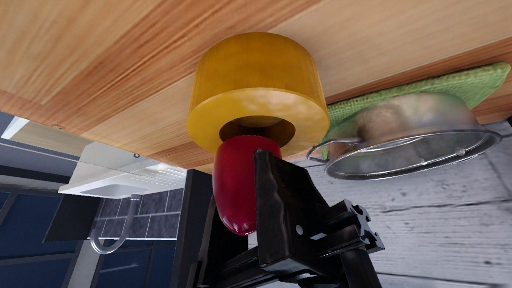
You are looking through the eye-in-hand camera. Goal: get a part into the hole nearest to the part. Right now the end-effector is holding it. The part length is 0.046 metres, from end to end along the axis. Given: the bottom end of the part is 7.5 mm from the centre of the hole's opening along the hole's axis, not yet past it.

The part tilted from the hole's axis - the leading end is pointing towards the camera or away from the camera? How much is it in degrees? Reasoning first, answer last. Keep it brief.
If it were straight, the part would be seen about 69° from end-on
It's seen about 49° from end-on
Its back end leans 69 - 49 = 20° towards the camera, so its leading end points away from the camera
Answer: 20 deg away
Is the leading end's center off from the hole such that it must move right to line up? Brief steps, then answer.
Leading end at [249, 159], hole at [258, 137]
Gap along the axis ≈ 7.5 mm
Pushed straight in, it lands at [249, 148]
Its miss has a component of 9.1 px left
Scale that way ≈ 1.65 px/mm
Offset = 9.1 / 1.65 = 5.5 mm
Answer: Yes
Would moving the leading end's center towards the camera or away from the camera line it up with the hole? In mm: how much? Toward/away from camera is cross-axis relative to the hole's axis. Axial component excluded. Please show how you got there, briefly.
Leading end at [249, 159], hole at [258, 137]
Gap along the axis ≈ 7.5 mm
Pushed straight in, it lands at [249, 148]
Its miss has a component of 11.3 px away from the camera
Scale that way ≈ 0.72 px/mm
Offset = 11.3 / 0.72 = 15.7 mm
Answer: 15.7 mm towards
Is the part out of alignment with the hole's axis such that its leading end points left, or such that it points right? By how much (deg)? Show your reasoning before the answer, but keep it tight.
Leading end at [249, 159]
30 mm back along its center line: [250, 204]
If it were straight, that would be at [249, 210]
The difference has a component of 1.3 px right
At about 1.89 px/mm, that's 1.3 / 1.89 = 0.7 mm
Its back end leans asin(0.7 / 30) = 1° that way, so its leading end points left
Answer: 1 deg left
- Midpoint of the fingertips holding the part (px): [249, 178]
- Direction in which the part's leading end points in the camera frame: [-0.05, -0.69, 0.72]
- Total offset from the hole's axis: 16.6 mm
